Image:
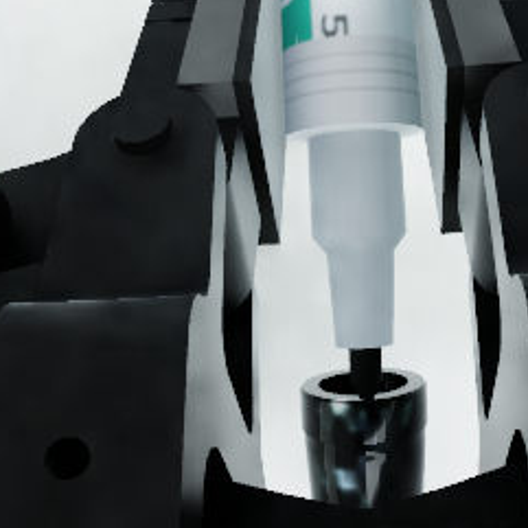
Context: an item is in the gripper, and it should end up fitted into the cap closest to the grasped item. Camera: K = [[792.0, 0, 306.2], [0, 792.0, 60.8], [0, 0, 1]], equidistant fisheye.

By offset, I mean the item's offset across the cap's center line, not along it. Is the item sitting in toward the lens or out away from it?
in

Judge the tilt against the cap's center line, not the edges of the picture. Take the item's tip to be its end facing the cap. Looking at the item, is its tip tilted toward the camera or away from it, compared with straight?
toward

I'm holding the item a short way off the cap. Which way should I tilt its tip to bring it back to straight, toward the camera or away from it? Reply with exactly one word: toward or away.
away

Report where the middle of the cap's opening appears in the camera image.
(363, 382)

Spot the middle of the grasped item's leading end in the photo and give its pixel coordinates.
(367, 399)

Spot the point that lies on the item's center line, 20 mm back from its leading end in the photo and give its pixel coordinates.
(358, 232)

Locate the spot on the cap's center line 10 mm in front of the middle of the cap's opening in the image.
(359, 308)
